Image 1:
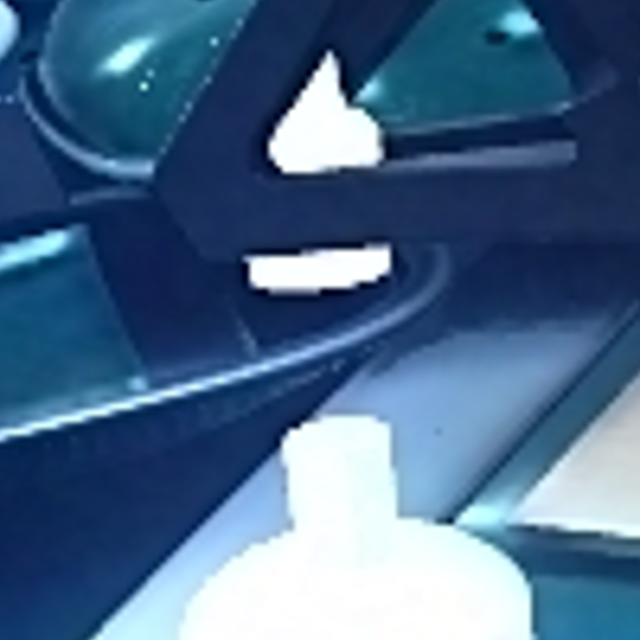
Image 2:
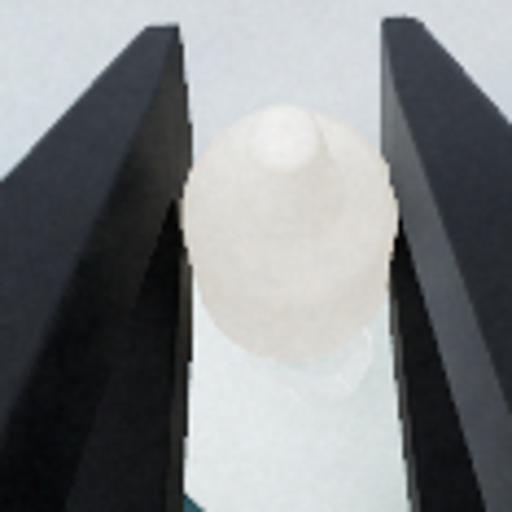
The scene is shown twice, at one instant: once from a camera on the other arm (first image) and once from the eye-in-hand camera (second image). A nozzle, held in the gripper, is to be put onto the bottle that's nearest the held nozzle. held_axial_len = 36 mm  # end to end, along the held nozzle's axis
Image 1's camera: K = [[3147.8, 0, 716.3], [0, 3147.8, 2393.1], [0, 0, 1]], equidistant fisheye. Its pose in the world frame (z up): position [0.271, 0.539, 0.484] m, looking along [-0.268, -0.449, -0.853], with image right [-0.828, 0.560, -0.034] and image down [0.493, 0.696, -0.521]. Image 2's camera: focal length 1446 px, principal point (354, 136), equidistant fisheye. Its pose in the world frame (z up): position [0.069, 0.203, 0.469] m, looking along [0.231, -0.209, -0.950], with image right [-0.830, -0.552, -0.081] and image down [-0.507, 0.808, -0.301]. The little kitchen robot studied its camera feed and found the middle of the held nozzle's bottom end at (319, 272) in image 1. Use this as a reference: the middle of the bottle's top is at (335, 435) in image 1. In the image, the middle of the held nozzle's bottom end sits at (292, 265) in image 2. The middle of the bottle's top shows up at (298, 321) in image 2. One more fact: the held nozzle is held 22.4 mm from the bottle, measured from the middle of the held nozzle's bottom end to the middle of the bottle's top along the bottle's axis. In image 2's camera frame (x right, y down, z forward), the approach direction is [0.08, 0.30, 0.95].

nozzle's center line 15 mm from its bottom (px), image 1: (309, 161)
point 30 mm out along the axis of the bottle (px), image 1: (310, 223)
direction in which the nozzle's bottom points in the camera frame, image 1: [0.02, 0.59, 0.81]
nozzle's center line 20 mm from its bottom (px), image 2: (282, 200)
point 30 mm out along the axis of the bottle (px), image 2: (254, 256)
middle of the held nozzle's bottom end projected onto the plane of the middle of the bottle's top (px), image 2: (319, 313)
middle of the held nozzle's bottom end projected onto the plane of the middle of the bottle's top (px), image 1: (337, 428)
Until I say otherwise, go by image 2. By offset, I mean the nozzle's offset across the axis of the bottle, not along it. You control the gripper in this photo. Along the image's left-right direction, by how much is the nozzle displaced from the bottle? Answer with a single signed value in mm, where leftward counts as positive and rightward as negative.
-2 mm
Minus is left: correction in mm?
-2 mm
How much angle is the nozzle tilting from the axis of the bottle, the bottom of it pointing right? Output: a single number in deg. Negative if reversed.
-5
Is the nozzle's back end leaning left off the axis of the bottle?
no
